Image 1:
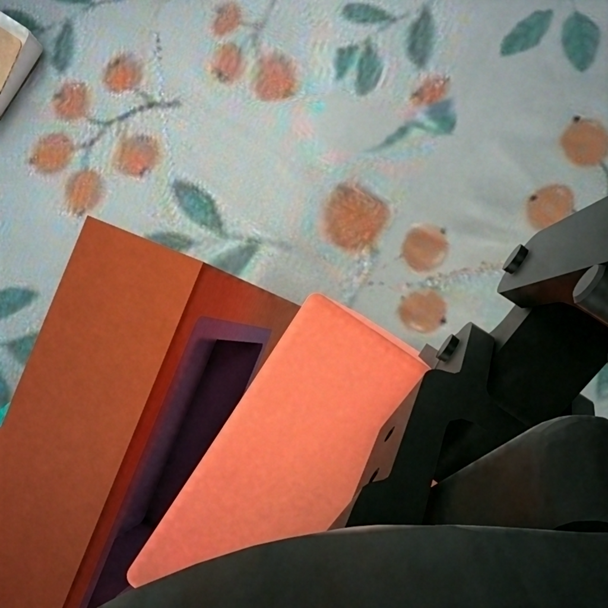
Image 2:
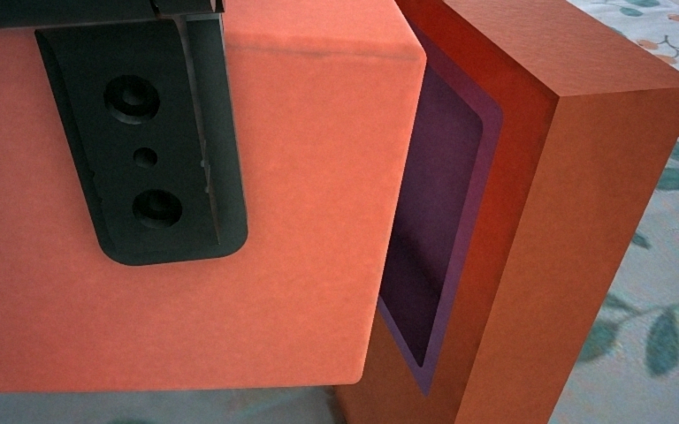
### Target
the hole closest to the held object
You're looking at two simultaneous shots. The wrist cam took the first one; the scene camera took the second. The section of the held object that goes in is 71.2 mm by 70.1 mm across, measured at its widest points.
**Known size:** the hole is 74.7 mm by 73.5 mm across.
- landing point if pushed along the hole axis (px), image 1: (190, 387)
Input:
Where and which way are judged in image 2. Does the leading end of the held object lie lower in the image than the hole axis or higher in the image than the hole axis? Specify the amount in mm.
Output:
higher, 7.5 mm
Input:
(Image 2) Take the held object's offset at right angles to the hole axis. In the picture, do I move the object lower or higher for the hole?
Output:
Move it lower in the picture.
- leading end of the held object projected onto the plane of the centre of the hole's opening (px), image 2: (443, 136)
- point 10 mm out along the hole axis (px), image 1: (218, 472)
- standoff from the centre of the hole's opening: 19.4 mm
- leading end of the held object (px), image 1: (258, 417)
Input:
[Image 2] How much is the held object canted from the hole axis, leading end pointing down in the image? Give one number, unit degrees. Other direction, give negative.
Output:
7.8
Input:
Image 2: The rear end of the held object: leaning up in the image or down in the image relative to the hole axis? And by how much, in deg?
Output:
up, 7.8°
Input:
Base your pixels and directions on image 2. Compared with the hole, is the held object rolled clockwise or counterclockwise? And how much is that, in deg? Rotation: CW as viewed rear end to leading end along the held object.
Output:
counterclockwise, 1.5°
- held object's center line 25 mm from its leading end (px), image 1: (340, 477)
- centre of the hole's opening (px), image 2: (386, 173)
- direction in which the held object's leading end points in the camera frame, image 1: [-0.81, -0.55, 0.20]
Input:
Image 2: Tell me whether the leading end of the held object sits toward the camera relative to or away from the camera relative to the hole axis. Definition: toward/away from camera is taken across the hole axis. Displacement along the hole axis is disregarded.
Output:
toward
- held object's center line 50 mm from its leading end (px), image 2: (111, 134)
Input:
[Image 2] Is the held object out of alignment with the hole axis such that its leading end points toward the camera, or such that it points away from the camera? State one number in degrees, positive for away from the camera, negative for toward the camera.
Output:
-9.1
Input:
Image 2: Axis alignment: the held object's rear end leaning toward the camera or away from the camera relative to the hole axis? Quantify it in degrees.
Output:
away, 9.1°
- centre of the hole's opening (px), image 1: (188, 458)
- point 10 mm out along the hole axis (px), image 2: (351, 177)
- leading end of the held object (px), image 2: (360, 144)
